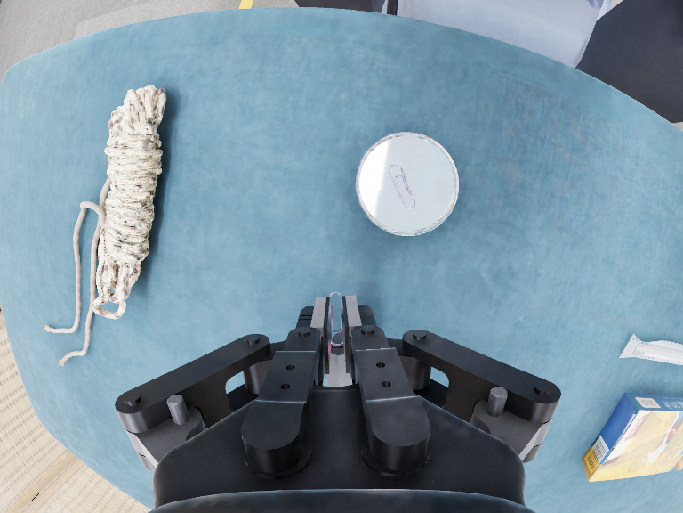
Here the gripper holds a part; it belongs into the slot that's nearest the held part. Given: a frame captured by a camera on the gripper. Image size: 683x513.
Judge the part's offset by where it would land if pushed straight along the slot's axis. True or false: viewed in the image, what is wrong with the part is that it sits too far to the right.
False
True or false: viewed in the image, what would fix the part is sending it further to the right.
True
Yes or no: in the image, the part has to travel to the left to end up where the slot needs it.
No
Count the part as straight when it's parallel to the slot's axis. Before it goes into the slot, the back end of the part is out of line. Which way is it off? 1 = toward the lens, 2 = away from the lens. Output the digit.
2
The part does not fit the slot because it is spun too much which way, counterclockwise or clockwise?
counterclockwise
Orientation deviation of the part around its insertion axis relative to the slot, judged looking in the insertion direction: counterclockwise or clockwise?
counterclockwise
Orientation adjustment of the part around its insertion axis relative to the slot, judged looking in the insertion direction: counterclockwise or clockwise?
clockwise
